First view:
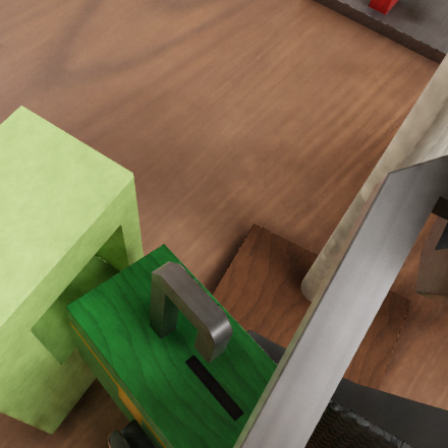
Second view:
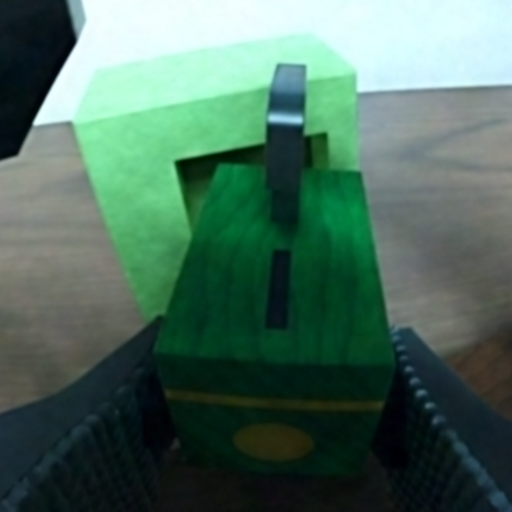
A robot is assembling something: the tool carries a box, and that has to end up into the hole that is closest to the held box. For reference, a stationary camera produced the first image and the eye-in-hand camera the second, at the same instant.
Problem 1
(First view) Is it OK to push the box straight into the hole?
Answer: Not yet. Tilt the box's back end 15 degrees toward the top of the picture and 7 degrees further from the camera, pivoting on its leading end. Roll it 7 degrees anticlockwise, as seen from its back end. Shift the box 5 mm toward the bottom of the picture and 2 mm nearer to the camera. Then guide it straight in.
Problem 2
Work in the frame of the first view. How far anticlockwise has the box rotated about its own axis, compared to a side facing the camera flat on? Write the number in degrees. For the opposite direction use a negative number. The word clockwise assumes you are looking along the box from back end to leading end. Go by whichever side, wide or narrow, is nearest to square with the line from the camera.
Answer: -15
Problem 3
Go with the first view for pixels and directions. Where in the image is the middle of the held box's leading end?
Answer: [119, 302]
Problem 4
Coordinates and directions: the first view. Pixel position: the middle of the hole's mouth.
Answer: [89, 300]
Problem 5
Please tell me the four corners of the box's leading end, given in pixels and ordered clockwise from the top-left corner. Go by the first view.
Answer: [65, 305], [164, 243], [159, 299], [79, 354]
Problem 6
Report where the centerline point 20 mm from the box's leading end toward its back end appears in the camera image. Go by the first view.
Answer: [161, 352]
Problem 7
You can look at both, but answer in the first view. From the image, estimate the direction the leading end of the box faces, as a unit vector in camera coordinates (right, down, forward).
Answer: [-0.63, -0.69, 0.36]
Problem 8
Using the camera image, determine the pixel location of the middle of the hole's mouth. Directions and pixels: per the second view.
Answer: [261, 213]
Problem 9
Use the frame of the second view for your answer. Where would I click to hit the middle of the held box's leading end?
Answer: [287, 229]
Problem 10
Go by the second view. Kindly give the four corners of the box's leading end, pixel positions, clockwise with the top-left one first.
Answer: [218, 162], [361, 170], [346, 285], [224, 278]
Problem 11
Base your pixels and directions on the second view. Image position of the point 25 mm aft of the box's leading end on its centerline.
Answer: [281, 302]
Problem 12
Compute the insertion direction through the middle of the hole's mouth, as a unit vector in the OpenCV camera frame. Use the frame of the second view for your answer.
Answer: [-0.28, -0.48, 0.83]
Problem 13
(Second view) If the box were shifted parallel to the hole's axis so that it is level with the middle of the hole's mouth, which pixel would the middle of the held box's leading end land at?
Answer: [280, 212]
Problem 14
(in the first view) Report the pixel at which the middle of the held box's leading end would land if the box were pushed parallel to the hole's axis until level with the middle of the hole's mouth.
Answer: [100, 288]
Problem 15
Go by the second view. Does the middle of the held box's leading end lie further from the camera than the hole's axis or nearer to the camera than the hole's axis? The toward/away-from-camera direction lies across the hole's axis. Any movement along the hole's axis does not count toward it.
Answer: further
